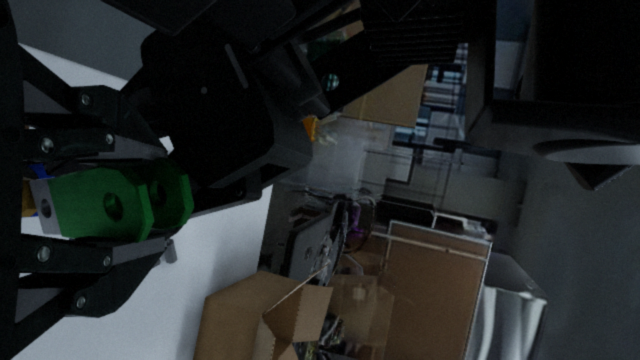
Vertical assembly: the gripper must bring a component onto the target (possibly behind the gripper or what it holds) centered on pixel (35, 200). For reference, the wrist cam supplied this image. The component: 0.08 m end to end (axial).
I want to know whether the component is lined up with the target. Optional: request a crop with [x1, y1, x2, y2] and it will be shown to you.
[0, 130, 130, 260]
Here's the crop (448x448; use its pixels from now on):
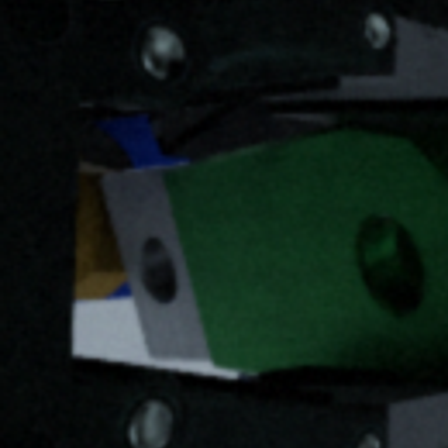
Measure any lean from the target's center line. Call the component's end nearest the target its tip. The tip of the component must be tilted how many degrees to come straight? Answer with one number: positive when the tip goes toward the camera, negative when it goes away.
+18°
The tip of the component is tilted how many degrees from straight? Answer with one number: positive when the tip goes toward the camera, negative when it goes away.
-18°
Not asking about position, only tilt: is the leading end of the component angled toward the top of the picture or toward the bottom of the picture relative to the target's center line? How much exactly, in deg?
9° down
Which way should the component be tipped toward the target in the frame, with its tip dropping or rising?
rising
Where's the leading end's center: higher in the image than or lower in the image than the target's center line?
higher
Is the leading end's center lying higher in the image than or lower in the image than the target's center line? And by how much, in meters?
0.002 m higher
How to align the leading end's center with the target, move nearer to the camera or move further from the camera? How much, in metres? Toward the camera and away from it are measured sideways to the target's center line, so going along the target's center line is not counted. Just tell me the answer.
0.005 m nearer
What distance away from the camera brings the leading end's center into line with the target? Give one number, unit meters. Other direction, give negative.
-0.005
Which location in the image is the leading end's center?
(200, 251)
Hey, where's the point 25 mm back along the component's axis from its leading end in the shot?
(299, 246)
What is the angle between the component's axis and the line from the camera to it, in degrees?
25
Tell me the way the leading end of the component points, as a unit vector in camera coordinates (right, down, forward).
[-0.87, 0.06, 0.49]
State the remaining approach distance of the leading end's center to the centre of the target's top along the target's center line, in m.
0.007 m
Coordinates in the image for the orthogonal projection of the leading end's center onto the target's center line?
(160, 254)
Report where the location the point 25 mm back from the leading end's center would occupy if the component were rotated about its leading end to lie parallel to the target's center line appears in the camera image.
(339, 291)
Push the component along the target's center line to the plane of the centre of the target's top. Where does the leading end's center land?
(163, 241)
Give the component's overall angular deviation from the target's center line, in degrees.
20
